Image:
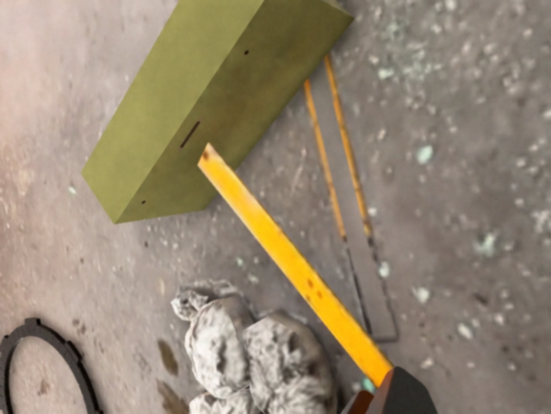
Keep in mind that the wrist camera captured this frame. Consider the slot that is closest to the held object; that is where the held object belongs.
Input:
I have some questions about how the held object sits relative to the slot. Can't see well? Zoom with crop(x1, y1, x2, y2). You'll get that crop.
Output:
crop(140, 70, 280, 210)
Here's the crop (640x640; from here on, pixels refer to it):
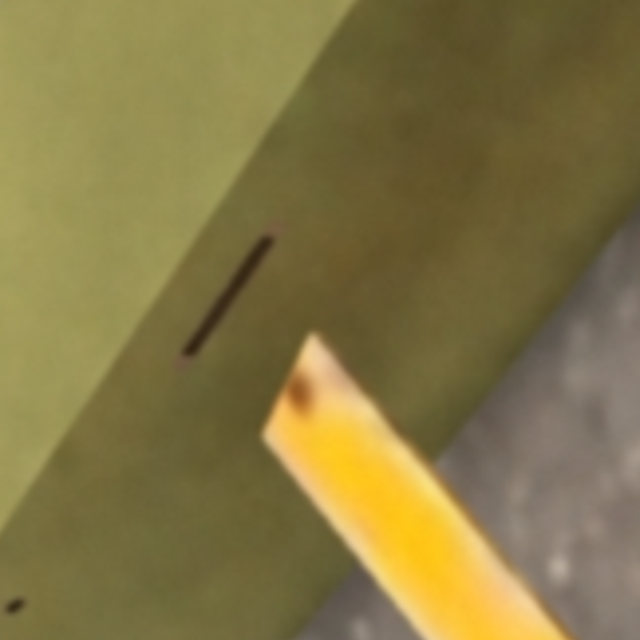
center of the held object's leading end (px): (288, 382)
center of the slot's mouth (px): (228, 297)
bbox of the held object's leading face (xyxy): [259, 327, 320, 435]
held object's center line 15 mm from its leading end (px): (407, 527)
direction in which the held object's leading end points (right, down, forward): [-0.62, -0.73, 0.28]
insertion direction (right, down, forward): [-0.59, -0.74, 0.30]
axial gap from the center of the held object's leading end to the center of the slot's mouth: 8.2 mm
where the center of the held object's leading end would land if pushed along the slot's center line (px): (229, 305)

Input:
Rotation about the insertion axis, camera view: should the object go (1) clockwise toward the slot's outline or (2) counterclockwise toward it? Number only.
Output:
1

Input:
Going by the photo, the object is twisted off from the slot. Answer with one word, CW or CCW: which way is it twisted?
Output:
CCW

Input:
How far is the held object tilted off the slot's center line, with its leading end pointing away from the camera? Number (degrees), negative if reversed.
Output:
-1

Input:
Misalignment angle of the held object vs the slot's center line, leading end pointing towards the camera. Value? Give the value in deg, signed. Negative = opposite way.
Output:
1
